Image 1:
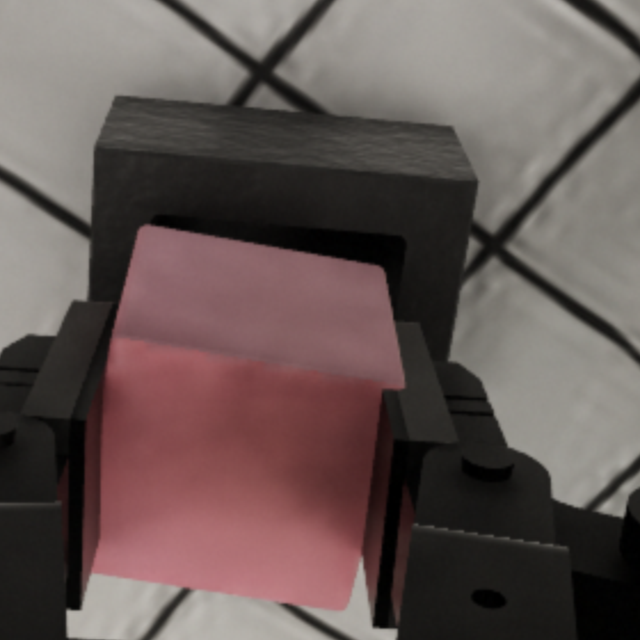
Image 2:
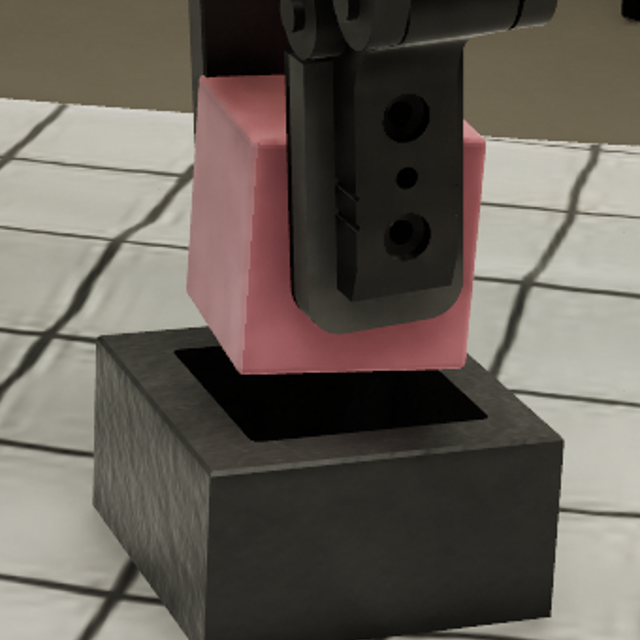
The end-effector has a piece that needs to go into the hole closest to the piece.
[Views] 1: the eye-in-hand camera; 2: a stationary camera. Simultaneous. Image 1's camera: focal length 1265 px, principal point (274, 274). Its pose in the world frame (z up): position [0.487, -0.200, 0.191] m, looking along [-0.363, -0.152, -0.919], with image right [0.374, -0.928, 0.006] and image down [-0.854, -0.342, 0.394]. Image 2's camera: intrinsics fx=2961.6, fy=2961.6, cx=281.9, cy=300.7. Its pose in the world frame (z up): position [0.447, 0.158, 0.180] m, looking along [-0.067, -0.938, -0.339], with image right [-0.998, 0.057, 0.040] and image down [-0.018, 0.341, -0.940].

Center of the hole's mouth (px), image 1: (268, 337)
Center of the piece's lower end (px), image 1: (242, 348)
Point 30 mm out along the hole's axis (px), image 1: (268, 445)
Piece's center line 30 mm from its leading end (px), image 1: (235, 471)
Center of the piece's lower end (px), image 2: (321, 331)
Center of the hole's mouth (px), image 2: (327, 383)
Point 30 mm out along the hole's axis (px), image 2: (337, 180)
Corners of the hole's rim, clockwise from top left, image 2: (171, 350), (395, 330), (491, 418), (252, 442)
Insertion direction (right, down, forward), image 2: [-0.04, 0.94, 0.34]
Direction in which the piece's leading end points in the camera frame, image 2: [-0.07, 0.94, 0.33]
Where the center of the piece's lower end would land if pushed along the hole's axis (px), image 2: (318, 395)
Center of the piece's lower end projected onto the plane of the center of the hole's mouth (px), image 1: (243, 318)
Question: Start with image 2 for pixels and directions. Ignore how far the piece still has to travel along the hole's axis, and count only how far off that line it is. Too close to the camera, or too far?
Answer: Too close.
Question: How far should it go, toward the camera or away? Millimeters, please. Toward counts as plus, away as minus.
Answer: -5 mm
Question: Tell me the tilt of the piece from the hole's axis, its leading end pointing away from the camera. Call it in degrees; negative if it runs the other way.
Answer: 0
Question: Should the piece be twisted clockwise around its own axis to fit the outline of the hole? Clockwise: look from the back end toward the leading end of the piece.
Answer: No
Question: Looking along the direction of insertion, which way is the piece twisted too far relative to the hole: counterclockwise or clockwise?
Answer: clockwise
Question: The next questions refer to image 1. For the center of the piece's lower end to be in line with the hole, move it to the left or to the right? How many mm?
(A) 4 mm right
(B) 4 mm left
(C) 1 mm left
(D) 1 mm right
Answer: A
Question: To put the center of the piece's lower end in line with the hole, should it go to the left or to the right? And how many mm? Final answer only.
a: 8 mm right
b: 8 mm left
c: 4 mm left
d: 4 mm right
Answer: d
